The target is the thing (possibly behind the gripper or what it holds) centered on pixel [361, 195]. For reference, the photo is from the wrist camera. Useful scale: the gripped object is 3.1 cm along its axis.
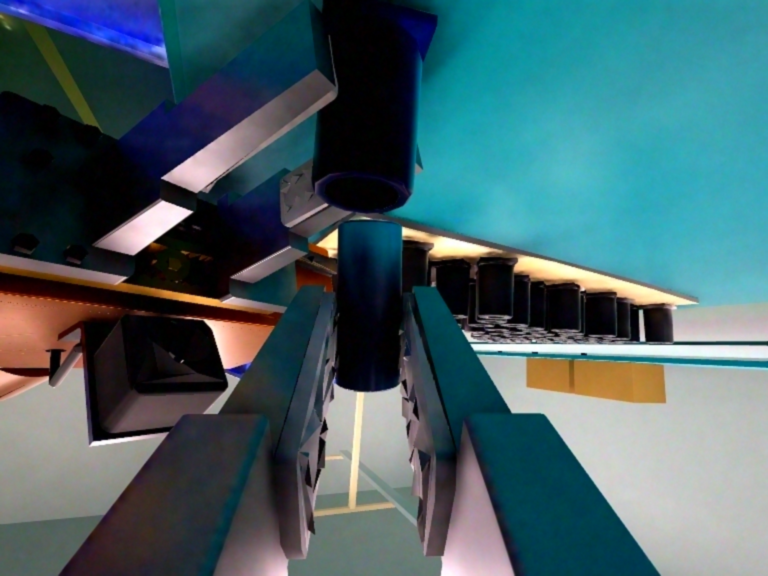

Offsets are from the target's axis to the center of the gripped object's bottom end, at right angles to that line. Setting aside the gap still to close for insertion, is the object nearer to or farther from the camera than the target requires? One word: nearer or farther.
farther
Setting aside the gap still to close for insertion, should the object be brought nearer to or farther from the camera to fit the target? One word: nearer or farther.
nearer
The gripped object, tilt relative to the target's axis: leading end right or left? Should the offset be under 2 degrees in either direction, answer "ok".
left
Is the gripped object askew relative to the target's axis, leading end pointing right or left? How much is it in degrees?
4 degrees left
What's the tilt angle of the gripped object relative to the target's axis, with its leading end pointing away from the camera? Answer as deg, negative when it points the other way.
-10
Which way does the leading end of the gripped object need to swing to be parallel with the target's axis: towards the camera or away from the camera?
away
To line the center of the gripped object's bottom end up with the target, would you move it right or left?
left
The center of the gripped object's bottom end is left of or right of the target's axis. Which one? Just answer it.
right
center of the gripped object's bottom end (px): (370,224)
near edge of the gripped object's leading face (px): (371,218)
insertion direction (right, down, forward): [0.07, -0.98, 0.18]
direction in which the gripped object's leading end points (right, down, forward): [0.01, -1.00, 0.00]
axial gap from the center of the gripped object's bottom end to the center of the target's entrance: 4 mm
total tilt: 10 degrees
